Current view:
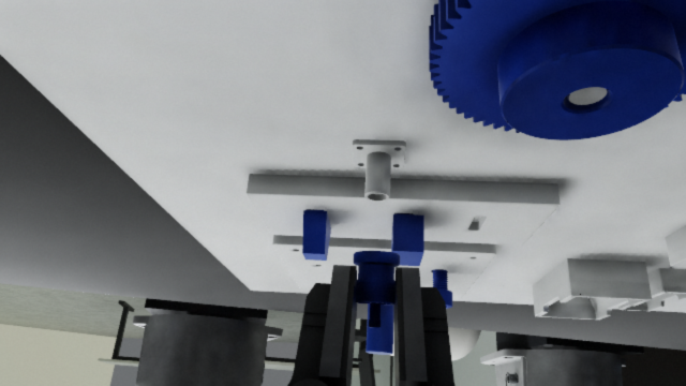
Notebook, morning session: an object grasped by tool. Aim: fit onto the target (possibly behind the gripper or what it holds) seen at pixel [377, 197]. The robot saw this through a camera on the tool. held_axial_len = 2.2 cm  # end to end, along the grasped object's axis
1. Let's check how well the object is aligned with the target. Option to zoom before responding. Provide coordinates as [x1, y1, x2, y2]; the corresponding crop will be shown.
[270, 130, 500, 360]
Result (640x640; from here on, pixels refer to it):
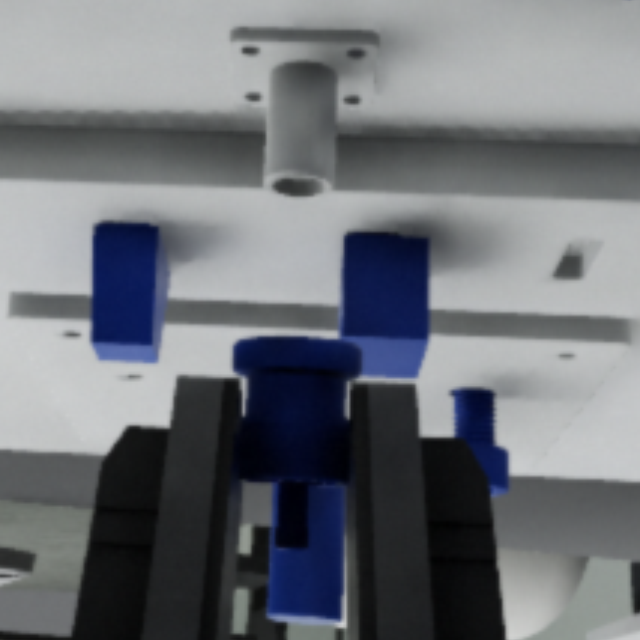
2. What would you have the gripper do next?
Tilt the object's back end 8.7 degrees toward the camera, pivoting on its leading end. Then push it straight on.
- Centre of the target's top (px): [299, 187]
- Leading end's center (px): [297, 344]
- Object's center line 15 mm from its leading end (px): [293, 480]
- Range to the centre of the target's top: 16.5 cm
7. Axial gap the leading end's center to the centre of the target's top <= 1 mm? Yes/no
No
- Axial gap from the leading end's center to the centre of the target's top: 19.2 mm
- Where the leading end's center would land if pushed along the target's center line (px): [303, 187]
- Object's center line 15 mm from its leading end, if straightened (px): [292, 478]
